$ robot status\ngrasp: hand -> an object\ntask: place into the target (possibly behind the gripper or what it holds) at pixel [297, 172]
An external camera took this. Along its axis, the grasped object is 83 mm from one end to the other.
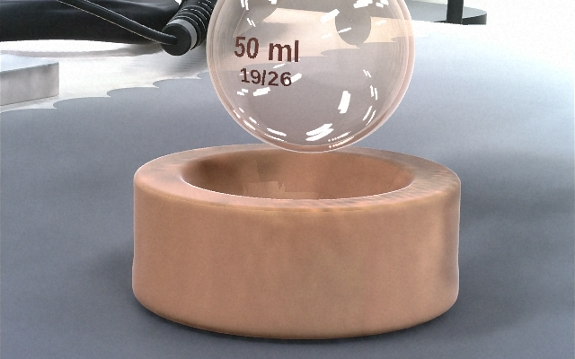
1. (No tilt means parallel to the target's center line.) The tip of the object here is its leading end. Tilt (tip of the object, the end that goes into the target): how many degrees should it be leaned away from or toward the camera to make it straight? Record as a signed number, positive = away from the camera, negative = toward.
-2°

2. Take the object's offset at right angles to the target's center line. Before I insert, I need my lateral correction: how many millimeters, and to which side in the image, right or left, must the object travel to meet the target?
3 mm, left

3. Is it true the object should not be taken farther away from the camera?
Yes
